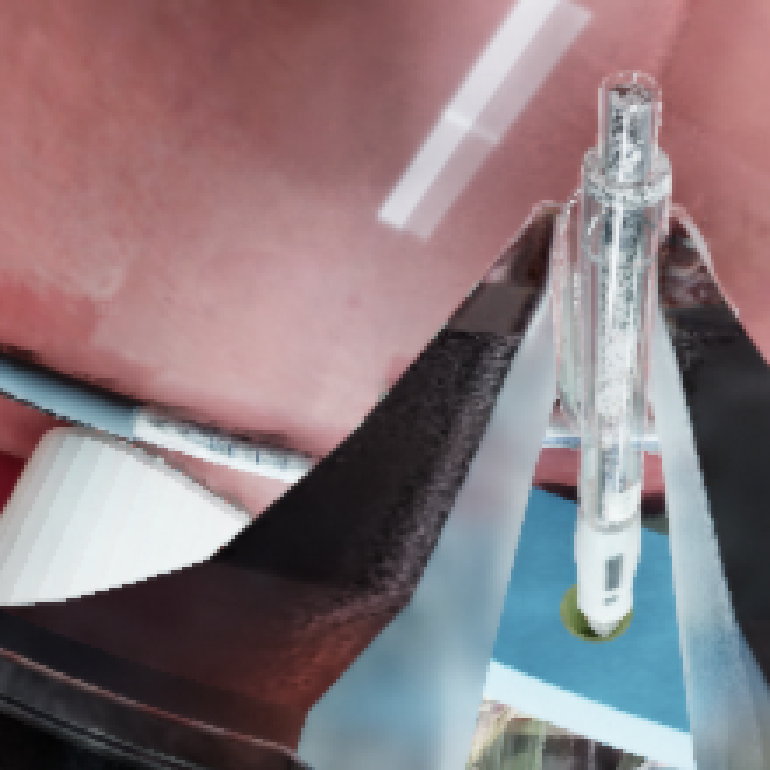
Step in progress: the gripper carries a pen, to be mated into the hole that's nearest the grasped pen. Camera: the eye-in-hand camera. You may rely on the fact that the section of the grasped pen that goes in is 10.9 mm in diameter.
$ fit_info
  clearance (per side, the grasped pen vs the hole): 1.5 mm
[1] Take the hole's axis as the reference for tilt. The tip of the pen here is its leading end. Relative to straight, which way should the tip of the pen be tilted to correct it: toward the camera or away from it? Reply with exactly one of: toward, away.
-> away

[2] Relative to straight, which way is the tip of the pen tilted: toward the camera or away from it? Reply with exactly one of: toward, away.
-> toward

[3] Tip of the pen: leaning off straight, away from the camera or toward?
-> Toward

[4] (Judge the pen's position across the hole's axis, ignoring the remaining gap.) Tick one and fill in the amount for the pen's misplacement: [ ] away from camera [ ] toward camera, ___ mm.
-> Toward camera, 7 mm

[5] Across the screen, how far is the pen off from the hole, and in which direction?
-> 2 mm to the right

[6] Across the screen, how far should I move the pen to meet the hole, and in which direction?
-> 2 mm to the left
